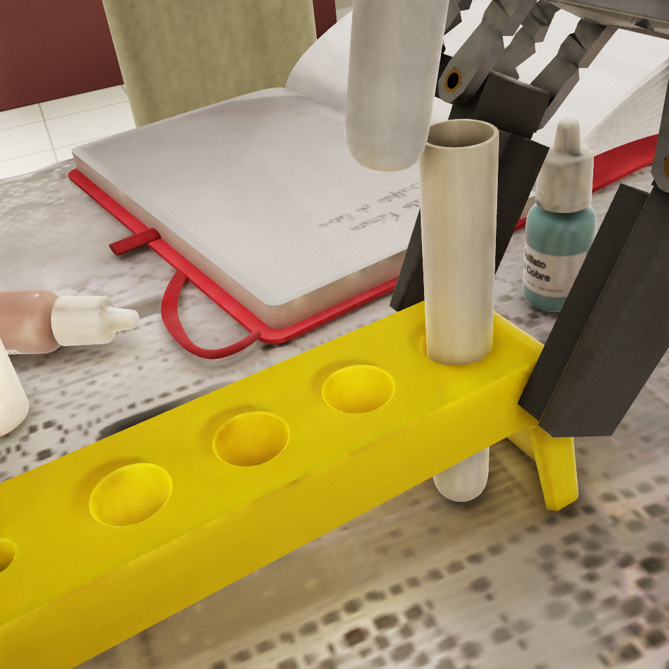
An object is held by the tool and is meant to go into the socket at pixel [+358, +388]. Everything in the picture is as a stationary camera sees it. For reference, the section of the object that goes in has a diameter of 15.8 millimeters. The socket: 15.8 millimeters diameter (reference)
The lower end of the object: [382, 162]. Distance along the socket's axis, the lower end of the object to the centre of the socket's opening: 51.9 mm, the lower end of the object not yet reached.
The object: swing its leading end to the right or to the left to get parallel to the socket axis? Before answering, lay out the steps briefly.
Leading end at [382, 162]
20 mm back along its center line: [394, 56]
If it were straight, that would be at [375, 57]
The difference has a component of 19.5 px to the right
At about 5.65 px/mm, that's 19.5 / 5.65 = 3.5 mm
Its back end leans asin(3.5 / 20) = 10° that way, so its leading end points to the left
Answer: Right

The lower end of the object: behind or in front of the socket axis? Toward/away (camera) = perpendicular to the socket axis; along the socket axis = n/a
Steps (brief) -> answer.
Leading end at [382, 162], socket at [358, 388]
Gap along the axis ≈ 51.9 mm
Pushed straight in, it lands at [397, 370]
Its miss has a component of 13.9 px away from the viewer
Scale that way ≈ 2.78 px/mm
Offset = 13.9 / 2.78 = 5.0 mm
Answer: Behind

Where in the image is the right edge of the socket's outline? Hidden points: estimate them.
[393, 385]

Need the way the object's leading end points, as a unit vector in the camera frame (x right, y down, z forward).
[-0.07, 0.81, 0.58]

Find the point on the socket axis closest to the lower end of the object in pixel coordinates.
[334, 178]
